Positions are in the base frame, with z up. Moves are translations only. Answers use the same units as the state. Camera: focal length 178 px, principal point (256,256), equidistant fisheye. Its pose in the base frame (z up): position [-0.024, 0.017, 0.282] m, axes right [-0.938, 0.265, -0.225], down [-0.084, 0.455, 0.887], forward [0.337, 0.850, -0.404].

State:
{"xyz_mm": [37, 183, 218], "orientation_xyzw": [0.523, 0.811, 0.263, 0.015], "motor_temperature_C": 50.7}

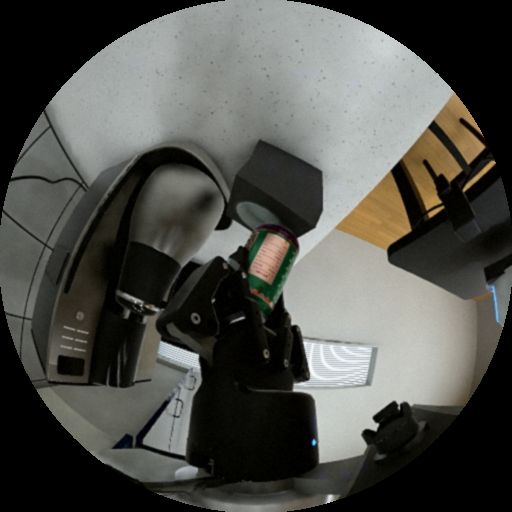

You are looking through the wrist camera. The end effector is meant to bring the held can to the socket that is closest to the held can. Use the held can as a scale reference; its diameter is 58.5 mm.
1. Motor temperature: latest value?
50.7 C
